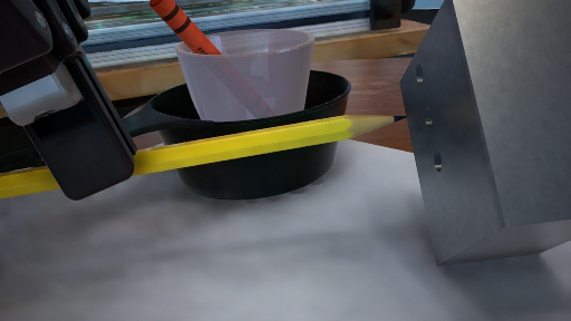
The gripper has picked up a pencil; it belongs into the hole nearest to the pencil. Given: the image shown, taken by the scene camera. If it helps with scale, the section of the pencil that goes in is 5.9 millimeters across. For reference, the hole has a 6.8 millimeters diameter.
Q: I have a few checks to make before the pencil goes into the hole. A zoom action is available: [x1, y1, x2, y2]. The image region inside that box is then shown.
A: [310, 20, 480, 190]
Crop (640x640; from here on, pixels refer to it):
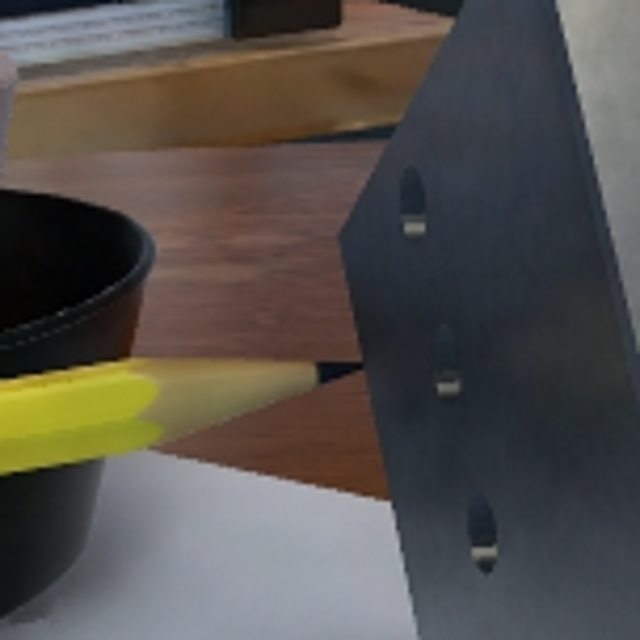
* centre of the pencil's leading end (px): (366, 365)
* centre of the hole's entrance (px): (446, 365)
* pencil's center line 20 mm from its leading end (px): (128, 405)
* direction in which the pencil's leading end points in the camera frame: [0.98, -0.17, 0.06]
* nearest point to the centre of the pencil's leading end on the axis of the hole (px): (372, 373)
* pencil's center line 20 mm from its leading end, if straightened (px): (128, 389)
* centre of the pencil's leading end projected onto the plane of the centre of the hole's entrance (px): (439, 357)
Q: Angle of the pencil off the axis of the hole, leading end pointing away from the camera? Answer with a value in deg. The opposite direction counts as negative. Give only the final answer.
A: -2
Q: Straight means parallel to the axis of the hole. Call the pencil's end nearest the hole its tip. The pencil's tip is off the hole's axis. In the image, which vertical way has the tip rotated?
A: Up
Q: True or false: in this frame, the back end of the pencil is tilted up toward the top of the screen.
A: False
